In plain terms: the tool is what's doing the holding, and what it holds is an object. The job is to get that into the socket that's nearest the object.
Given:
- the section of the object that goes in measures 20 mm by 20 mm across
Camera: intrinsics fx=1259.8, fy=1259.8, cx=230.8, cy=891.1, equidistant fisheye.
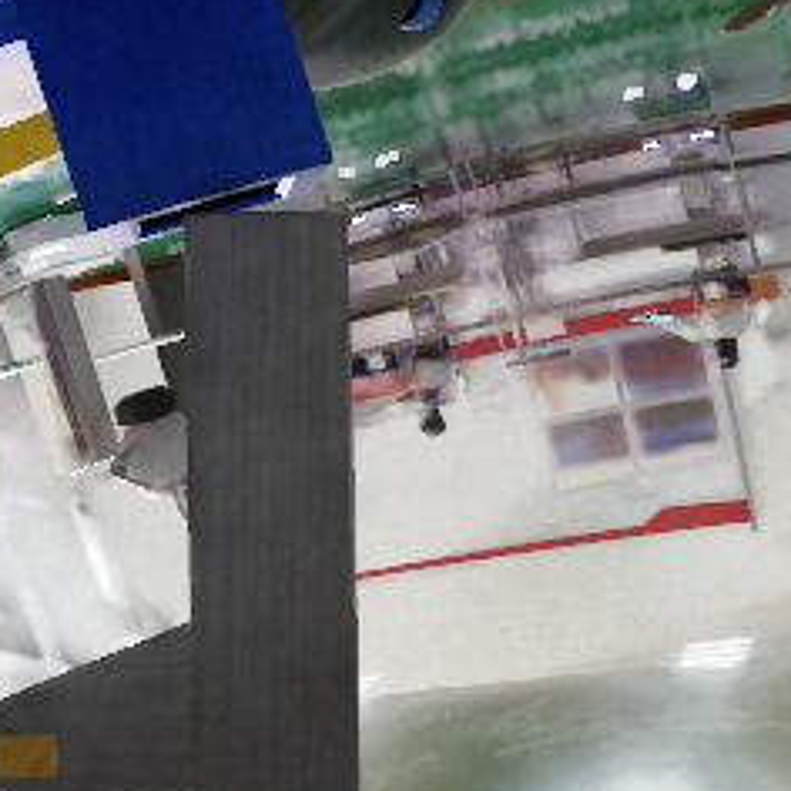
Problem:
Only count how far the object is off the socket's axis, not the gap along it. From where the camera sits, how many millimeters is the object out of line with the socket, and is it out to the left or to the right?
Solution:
5 mm, to the right
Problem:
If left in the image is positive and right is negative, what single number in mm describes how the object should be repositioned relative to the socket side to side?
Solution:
+5 mm
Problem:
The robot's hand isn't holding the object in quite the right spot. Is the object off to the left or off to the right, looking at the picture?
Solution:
It's off to the right.
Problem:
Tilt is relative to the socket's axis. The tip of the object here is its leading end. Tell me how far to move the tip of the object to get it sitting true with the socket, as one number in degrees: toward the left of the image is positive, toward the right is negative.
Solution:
14.7°
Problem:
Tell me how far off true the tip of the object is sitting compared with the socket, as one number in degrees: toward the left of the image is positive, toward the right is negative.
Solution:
-14.7°
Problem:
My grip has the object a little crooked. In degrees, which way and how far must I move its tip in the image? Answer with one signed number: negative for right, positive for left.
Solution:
14.7°
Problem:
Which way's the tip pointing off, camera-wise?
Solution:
Away from the camera.
